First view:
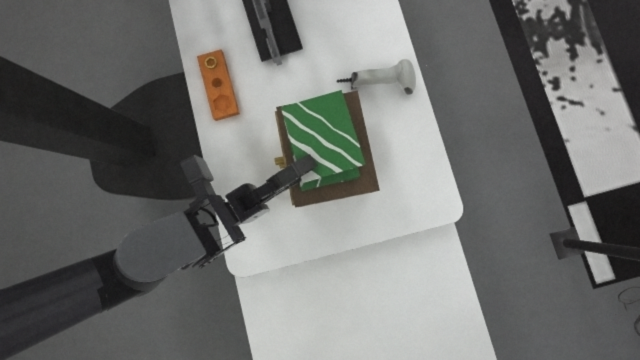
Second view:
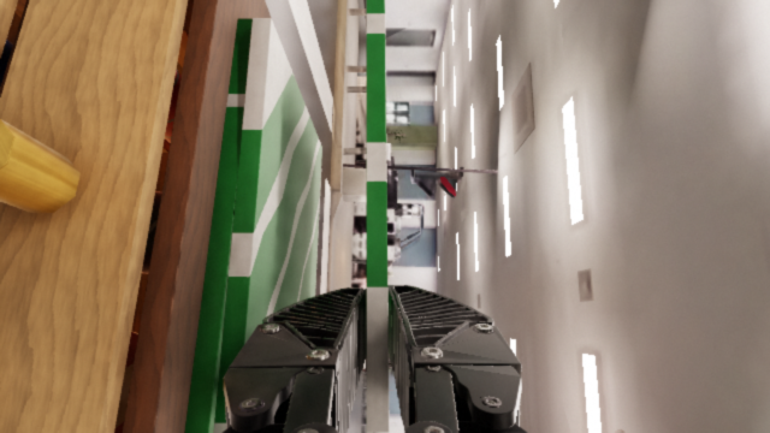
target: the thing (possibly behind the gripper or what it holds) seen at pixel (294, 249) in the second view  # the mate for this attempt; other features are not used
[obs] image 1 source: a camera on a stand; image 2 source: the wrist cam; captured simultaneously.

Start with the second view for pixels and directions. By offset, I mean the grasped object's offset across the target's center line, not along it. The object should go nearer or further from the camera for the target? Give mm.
Nearer, 7.9 mm.
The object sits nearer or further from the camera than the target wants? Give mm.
Further, 7.9 mm.
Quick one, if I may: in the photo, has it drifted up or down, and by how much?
Up, 11.8 mm
